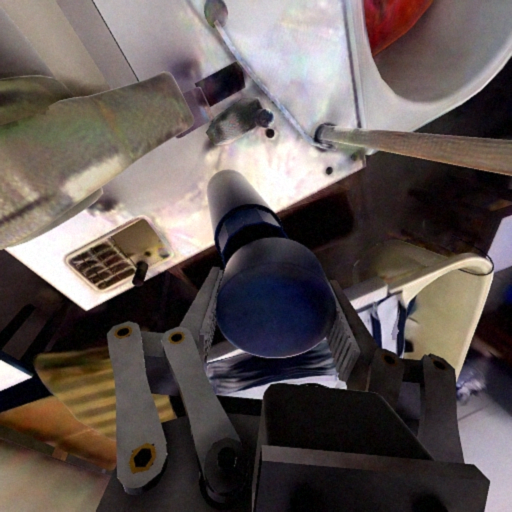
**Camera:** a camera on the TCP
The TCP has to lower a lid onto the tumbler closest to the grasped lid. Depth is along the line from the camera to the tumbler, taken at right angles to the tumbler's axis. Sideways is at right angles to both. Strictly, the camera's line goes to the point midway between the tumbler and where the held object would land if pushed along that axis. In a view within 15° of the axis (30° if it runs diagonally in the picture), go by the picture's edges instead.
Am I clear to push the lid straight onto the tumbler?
Not yet. Tilt the lid's back end 12 deg to the right and 9 deg away from the viewer, pivoting on its leading end. Move the lid 0.0016 m to the left and 0.0031 m away from the viewer. Then push it straight on.

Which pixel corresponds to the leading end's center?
(273, 282)

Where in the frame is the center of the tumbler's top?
(257, 254)

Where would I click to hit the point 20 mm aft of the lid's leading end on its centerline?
(274, 301)

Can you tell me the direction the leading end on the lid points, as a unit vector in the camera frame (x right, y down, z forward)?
[0.03, -0.46, 0.89]

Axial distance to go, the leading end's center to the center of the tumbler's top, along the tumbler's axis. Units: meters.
0.0431 m

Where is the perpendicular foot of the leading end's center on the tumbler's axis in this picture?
(272, 286)

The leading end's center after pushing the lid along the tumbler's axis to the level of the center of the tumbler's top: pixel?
(257, 251)
